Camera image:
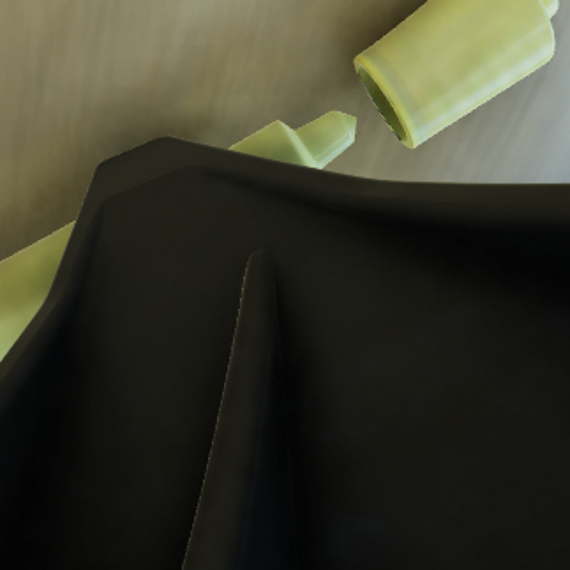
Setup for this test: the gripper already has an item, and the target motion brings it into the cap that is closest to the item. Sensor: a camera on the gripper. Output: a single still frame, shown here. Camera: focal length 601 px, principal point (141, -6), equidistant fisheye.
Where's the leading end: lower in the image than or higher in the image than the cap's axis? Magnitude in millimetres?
0.5 mm higher
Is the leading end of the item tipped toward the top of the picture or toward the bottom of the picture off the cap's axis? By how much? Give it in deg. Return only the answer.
1° up
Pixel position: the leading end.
(355, 117)
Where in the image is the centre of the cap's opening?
(382, 104)
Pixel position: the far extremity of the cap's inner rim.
(377, 107)
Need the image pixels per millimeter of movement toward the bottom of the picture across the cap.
7.0
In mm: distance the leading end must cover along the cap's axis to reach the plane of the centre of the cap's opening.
4.5 mm
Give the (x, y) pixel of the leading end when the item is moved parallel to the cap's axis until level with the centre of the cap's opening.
(383, 98)
